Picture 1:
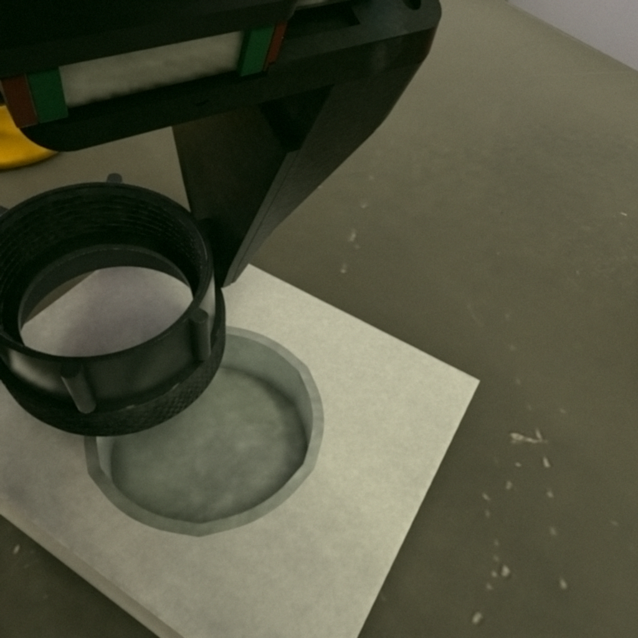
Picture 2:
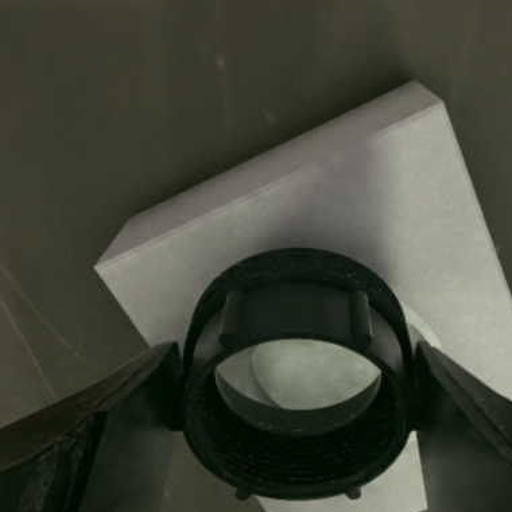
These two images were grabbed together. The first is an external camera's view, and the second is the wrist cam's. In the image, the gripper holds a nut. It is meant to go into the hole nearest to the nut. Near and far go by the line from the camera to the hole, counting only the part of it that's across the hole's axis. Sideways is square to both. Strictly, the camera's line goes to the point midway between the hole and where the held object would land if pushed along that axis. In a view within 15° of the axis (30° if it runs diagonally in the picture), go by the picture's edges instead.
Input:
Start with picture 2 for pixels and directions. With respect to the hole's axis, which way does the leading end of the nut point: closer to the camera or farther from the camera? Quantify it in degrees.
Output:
Closer, 6 degrees
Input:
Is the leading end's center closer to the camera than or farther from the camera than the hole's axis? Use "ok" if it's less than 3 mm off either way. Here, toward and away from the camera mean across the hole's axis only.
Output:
Closer
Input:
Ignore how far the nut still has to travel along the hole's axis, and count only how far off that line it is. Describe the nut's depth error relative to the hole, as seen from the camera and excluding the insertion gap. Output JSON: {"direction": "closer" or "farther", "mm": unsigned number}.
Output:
{"direction": "closer", "mm": 26}
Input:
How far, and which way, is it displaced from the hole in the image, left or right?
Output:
11 mm left
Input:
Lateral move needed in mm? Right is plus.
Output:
11 mm
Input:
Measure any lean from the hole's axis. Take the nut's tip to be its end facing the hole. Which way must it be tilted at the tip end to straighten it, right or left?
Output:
left
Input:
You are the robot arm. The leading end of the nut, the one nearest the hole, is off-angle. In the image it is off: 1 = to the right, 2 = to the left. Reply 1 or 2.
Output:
1
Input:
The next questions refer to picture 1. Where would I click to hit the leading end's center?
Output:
(120, 338)
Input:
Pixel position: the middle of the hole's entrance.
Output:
(208, 415)
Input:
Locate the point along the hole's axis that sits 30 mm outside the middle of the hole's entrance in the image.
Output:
(200, 349)
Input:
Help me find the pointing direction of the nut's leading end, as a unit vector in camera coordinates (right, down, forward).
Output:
[-0.14, 0.56, 0.82]
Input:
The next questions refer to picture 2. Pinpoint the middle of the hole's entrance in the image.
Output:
(342, 386)
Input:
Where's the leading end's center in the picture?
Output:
(300, 340)
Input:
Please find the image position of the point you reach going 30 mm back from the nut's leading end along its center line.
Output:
(298, 419)
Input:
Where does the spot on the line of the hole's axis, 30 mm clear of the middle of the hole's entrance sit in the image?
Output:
(349, 451)
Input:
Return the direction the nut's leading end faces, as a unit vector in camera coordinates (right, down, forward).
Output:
[-0.02, -0.57, 0.82]
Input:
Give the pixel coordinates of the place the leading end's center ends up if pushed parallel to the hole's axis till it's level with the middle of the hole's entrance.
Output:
(300, 314)
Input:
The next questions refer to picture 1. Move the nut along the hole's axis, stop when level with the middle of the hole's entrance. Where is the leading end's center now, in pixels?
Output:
(129, 370)
